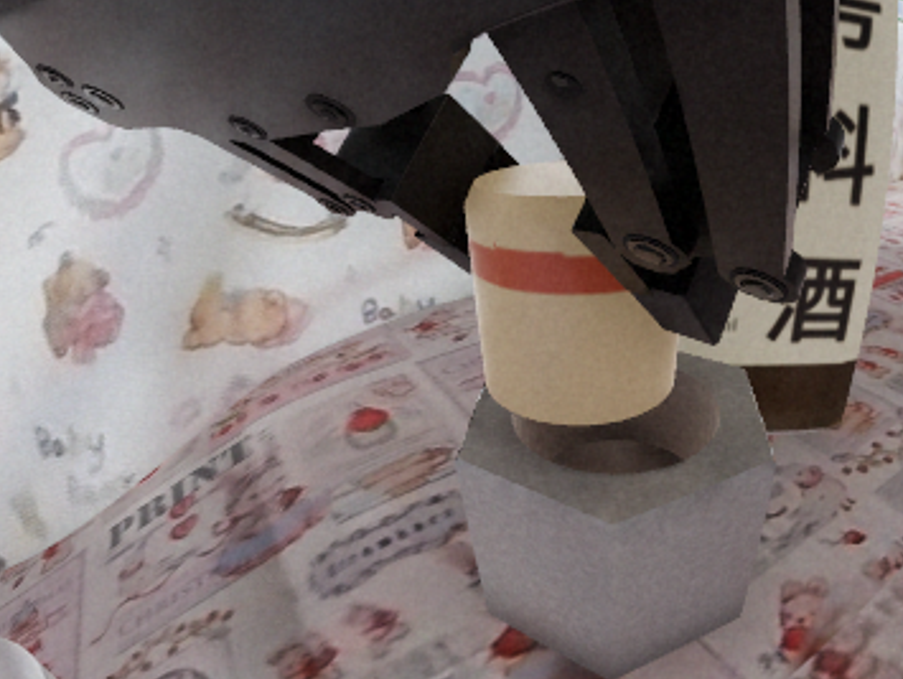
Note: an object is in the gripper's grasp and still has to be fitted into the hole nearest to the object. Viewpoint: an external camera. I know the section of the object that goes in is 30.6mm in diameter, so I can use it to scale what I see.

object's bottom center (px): x=579, y=372
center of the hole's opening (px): x=616, y=408
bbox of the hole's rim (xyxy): [512, 359, 720, 474]
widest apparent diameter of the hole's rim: 208 px
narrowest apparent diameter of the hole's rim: 115 px
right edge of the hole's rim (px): x=718, y=405
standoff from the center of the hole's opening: 0.0063 m
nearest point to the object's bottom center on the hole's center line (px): x=615, y=374
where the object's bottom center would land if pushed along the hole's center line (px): x=581, y=405
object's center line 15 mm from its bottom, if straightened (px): x=574, y=283
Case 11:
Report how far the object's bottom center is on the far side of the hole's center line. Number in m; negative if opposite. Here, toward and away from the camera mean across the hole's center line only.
0.0011
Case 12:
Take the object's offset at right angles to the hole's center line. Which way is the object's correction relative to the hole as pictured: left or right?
Right
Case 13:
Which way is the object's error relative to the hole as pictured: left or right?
Left
